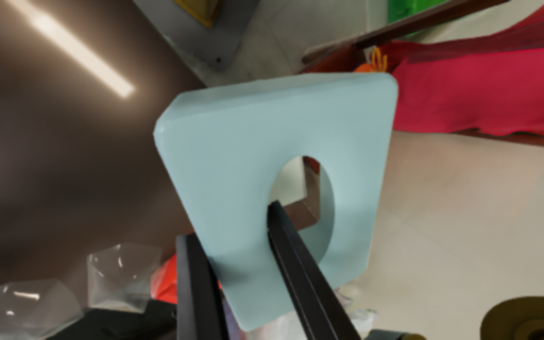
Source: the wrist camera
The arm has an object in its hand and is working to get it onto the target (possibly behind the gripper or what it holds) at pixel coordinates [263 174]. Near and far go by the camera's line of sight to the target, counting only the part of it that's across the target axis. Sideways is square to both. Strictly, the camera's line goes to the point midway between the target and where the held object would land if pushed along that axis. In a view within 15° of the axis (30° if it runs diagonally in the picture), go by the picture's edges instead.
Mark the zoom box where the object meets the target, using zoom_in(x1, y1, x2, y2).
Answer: zoom_in(110, 30, 400, 320)
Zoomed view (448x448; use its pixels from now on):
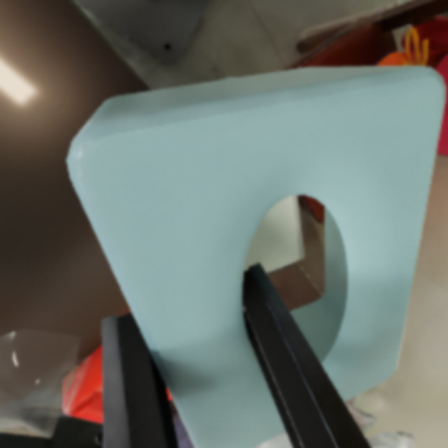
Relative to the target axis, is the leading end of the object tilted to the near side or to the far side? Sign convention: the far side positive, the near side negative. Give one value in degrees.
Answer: 0.6
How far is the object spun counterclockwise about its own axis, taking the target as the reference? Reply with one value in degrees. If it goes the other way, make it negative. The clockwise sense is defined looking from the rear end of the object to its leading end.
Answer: -3.7
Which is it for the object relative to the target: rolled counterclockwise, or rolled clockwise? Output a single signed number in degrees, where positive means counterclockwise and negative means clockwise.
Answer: -3.7
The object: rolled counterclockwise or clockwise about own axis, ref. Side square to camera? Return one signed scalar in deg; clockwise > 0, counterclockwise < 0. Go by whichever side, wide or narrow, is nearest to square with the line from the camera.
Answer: 22.9
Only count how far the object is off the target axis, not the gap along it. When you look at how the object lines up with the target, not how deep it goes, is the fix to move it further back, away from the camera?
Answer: Yes
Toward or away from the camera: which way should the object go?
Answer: Away from the camera
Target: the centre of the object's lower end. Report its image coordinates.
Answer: (244, 230)
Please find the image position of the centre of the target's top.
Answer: (237, 223)
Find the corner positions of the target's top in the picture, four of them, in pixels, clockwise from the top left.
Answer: (135, 171), (290, 127), (306, 258), (192, 305)
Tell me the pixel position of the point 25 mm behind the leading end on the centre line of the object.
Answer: (260, 251)
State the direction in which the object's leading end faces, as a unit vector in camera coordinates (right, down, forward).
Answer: [-0.34, -0.39, 0.86]
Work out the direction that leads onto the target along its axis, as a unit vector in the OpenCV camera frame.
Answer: [-0.34, -0.40, 0.85]
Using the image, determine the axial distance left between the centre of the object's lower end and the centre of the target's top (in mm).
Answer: 19.0 mm
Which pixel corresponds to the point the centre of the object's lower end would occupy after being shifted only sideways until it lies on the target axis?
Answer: (246, 237)
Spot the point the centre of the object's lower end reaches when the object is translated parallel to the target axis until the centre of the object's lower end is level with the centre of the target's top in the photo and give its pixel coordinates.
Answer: (235, 217)
